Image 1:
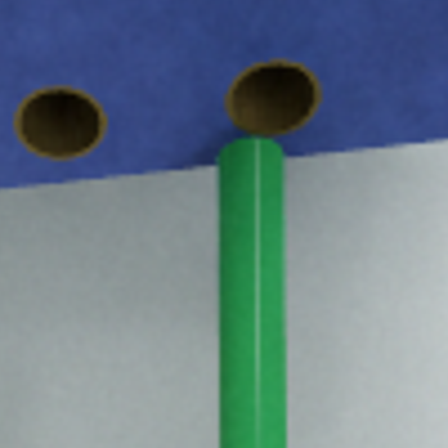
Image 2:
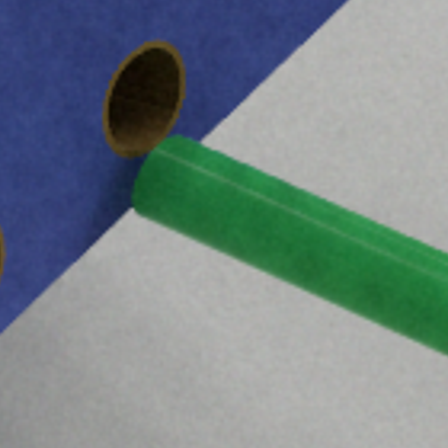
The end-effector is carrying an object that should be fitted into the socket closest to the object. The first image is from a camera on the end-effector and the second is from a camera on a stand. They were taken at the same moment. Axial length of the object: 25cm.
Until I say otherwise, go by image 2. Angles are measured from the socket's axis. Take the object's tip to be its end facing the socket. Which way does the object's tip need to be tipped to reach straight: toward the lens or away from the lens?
Away from the lens, by 6°.
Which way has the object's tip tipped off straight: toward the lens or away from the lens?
Toward the lens, by 6°.
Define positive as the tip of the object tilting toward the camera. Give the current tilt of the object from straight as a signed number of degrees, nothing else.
6
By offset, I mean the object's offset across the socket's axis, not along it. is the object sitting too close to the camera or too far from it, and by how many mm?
too far from the camera, 2 mm
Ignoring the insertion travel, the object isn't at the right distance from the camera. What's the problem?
It's too far from the camera.
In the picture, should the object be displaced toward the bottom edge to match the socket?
No
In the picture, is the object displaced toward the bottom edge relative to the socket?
Yes
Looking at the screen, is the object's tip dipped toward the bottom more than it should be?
No
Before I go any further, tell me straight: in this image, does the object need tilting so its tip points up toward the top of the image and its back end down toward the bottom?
No
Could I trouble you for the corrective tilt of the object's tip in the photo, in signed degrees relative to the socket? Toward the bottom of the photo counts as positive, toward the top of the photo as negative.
+8°
